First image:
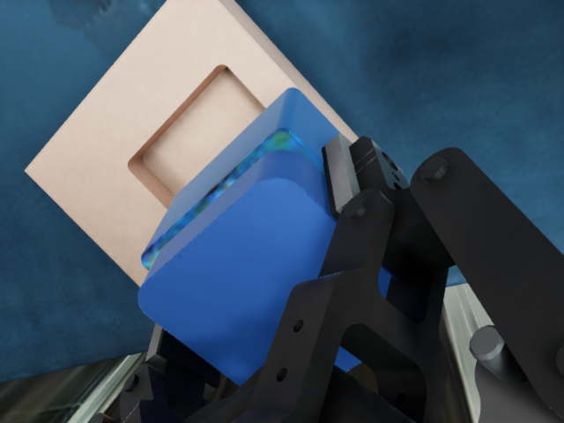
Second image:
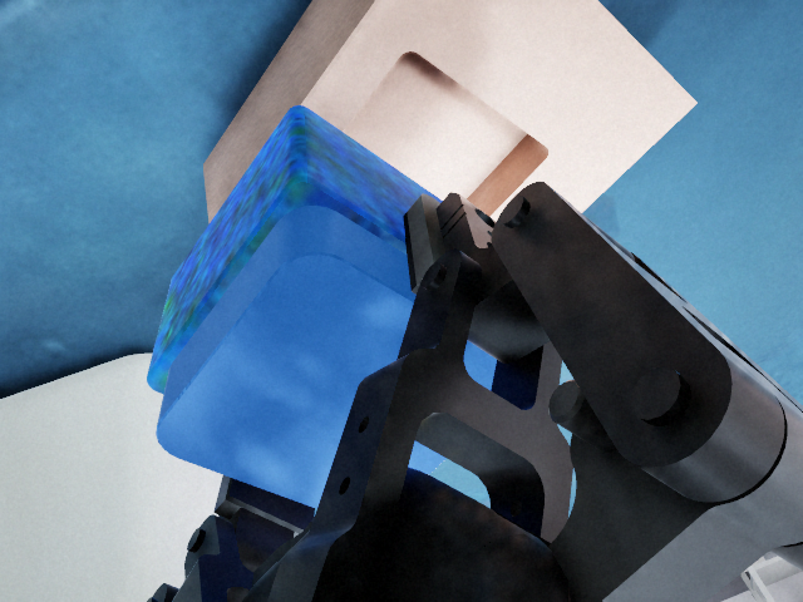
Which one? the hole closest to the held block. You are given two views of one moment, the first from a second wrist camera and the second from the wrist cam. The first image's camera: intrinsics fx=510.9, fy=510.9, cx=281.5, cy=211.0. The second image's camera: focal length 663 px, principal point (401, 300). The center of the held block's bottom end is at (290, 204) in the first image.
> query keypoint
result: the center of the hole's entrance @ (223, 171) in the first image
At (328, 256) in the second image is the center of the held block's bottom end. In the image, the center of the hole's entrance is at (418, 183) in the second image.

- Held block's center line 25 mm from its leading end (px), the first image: (286, 239)
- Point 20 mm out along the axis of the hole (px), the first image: (209, 182)
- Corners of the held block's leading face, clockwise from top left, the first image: (171, 199), (292, 82), (414, 209), (289, 301)
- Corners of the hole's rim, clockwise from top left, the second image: (407, 46), (552, 151), (426, 282), (277, 216)
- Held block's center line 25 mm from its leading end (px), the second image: (333, 308)
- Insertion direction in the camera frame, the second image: [-0.26, -0.70, 0.66]
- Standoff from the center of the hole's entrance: 2.85 cm
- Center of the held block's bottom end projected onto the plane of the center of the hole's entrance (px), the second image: (311, 196)
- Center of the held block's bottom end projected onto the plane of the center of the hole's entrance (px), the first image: (301, 185)
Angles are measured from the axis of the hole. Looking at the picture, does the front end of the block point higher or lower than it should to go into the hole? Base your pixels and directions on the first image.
higher
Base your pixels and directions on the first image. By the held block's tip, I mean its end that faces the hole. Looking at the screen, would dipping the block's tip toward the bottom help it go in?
Yes
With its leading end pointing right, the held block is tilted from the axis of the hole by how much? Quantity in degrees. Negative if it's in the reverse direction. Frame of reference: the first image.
-5.6
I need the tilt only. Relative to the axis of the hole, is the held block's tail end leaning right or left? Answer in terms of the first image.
Right
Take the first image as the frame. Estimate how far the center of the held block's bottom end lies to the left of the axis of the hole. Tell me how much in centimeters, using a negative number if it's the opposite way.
-3.43
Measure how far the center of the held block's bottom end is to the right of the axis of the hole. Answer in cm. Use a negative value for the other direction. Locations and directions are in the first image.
3.43
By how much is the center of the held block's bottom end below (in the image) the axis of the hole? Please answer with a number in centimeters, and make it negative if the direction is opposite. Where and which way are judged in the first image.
0.50
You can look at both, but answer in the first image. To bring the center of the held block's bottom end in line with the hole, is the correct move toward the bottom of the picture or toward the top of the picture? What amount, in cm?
0.50 cm up
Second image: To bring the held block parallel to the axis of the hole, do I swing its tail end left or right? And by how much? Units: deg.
3.8° right
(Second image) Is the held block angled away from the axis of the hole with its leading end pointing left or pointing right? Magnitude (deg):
3.8° right
